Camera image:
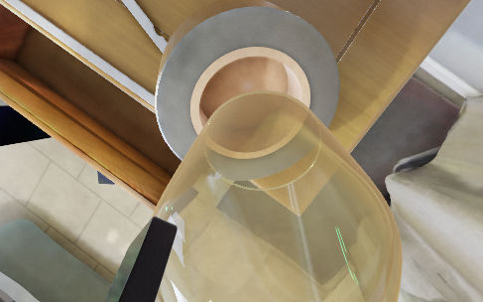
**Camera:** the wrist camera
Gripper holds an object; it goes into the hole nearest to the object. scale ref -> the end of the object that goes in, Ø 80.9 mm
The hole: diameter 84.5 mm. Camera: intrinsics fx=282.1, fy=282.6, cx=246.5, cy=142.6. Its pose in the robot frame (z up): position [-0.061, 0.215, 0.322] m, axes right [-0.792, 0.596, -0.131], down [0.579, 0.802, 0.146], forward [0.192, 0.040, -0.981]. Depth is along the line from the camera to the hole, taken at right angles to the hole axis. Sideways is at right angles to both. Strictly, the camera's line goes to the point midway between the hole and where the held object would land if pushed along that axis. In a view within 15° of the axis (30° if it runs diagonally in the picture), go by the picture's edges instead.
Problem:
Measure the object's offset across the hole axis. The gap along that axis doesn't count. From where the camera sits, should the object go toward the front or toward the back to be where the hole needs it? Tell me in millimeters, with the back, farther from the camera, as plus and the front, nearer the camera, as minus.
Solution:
+13.0 mm
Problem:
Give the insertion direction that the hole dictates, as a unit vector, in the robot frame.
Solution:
[0.00, -0.52, -0.86]
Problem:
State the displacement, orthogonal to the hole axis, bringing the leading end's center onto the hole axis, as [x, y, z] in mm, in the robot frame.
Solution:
[-1.2, 11.7, -7.1]
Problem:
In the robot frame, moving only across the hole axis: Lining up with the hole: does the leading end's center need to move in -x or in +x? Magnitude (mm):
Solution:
-x, 1.2 mm
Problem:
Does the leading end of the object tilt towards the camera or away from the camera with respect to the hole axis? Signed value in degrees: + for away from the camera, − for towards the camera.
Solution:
5
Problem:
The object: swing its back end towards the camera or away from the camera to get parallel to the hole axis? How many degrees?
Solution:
away, 5°
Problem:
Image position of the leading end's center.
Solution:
[262, 145]
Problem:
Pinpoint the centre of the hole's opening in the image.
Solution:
[252, 109]
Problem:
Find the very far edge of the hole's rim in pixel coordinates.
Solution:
[269, 147]
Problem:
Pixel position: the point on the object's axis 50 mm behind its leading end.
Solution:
[266, 209]
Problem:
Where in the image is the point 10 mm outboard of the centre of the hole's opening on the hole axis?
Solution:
[255, 114]
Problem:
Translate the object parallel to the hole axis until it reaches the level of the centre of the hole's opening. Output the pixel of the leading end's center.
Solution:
[241, 98]
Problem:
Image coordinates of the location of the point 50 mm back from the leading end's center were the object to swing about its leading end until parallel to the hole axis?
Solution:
[289, 208]
